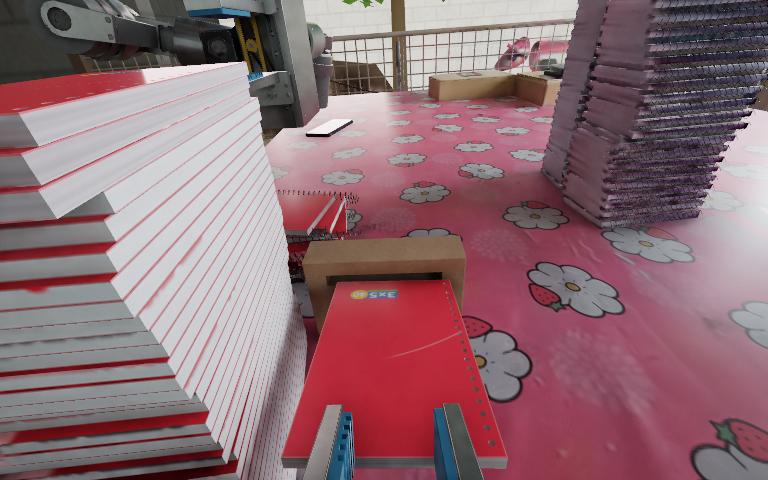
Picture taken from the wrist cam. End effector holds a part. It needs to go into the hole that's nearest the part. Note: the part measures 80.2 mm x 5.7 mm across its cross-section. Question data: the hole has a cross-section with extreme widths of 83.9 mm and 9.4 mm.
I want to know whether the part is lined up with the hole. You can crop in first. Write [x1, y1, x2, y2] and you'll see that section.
[190, 110, 560, 480]
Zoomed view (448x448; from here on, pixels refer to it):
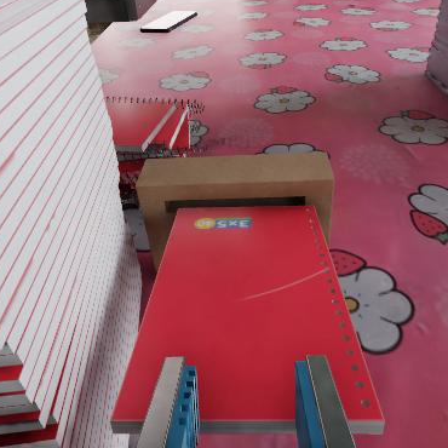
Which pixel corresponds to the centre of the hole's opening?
(234, 204)
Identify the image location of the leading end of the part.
(246, 211)
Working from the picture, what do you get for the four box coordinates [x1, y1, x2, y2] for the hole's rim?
[164, 196, 305, 212]
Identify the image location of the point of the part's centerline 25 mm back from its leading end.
(245, 234)
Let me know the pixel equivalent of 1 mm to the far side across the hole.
1.3
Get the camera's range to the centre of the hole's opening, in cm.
24.1 cm
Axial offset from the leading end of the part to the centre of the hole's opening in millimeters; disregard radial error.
3 mm
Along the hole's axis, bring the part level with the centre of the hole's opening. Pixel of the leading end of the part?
(246, 207)
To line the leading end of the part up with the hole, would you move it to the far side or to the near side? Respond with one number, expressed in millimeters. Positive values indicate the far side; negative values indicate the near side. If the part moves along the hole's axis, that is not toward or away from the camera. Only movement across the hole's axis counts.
-2
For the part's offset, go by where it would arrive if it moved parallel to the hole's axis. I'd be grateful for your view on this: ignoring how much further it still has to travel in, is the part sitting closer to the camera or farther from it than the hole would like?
farther
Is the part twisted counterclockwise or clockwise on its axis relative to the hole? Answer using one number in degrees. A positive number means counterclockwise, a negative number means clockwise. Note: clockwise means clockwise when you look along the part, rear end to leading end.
-1
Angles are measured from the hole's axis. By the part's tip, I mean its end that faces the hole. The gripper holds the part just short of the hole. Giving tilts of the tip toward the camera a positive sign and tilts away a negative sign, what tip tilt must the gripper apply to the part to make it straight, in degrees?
+10°
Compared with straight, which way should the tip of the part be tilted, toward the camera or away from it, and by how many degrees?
Toward the camera, 10°
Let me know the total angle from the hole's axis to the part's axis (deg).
10
